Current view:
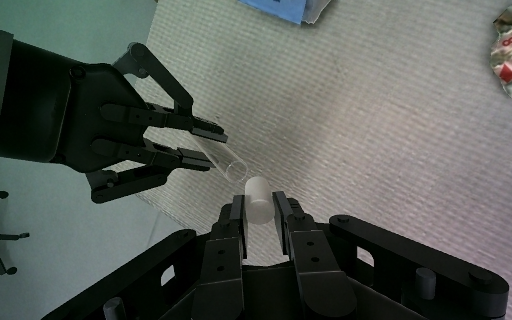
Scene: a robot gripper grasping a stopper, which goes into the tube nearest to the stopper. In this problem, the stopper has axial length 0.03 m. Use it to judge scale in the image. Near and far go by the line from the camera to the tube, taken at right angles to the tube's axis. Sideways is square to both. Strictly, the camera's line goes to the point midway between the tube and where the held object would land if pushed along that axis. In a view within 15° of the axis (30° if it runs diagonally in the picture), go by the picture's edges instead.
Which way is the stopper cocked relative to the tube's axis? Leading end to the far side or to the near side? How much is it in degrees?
Far side, 15 degrees

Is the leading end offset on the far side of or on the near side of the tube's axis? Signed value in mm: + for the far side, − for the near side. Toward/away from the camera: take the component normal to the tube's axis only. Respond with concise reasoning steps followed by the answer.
Leading end at (256, 185), tube at (237, 172)
Gap along the axis ≈ 33.5 mm
Pushed straight in, it lands at (236, 165)
Its miss has a component of 4.8 px to the near side
Scale that way ≈ 0.99 px/mm
Offset = 4.8 / 0.99 = 4.8 mm
Final answer: -4.8

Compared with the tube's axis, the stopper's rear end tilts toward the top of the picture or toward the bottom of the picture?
Down

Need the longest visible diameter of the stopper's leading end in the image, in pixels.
23 px

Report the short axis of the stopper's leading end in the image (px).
19 px

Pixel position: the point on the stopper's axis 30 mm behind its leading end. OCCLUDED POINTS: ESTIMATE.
(259, 213)

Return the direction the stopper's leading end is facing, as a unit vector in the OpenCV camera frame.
[-0.06, -0.47, 0.88]

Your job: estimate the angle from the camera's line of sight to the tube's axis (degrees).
37 degrees
